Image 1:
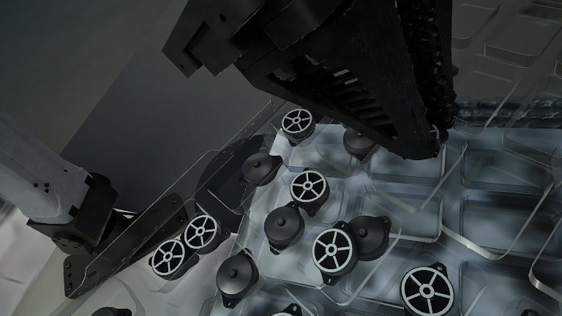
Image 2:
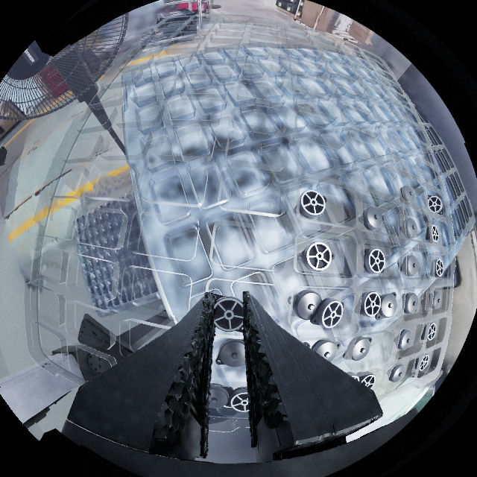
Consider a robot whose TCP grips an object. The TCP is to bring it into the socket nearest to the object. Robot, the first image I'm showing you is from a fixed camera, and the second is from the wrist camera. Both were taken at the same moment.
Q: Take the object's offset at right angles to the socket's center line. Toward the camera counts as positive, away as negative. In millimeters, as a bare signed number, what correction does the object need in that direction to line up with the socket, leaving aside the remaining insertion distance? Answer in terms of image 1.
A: 8.3
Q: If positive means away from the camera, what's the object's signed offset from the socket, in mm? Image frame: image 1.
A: +8.3 mm
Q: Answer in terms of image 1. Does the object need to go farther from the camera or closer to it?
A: Closer to the camera, by 8.3 mm.
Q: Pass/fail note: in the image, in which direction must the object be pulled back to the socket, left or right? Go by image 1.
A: Right
